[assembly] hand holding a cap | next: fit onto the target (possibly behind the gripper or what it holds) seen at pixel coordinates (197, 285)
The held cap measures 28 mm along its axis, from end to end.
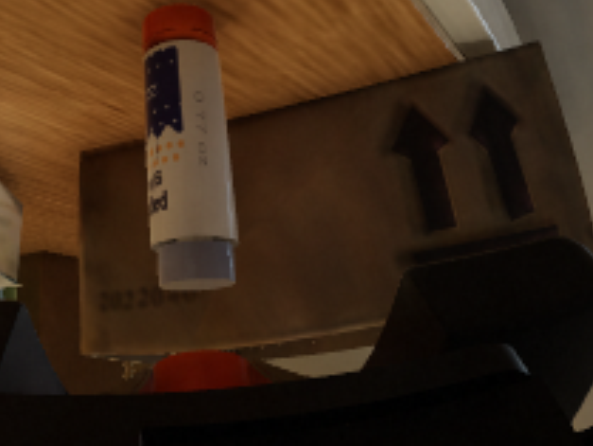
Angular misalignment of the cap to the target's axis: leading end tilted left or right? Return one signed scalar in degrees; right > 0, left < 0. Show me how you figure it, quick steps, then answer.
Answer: Leading end at [200, 370]
10 mm back along its center line: [202, 403]
If it were straight, that would be at [202, 405]
The difference has a component of 0.3 px right
At about 3.77 px/mm, that's 0.3 / 3.77 = 0.1 mm
Its tail end leans asin(0.1 / 10) = 1° that way, so its leading end points left
Answer: -1

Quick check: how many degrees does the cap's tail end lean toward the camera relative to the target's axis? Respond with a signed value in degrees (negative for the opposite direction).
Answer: 23

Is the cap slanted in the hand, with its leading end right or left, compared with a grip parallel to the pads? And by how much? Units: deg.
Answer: Can't tell exactly from this view: probably between 23° left and 8° right. I'd look again from closer, or from another side.

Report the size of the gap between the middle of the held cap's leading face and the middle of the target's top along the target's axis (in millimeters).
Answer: 24.8

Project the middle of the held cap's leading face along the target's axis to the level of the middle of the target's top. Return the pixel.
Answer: [196, 284]

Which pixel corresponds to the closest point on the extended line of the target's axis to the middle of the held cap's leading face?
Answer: [201, 370]

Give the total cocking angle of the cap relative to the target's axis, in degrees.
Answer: 23
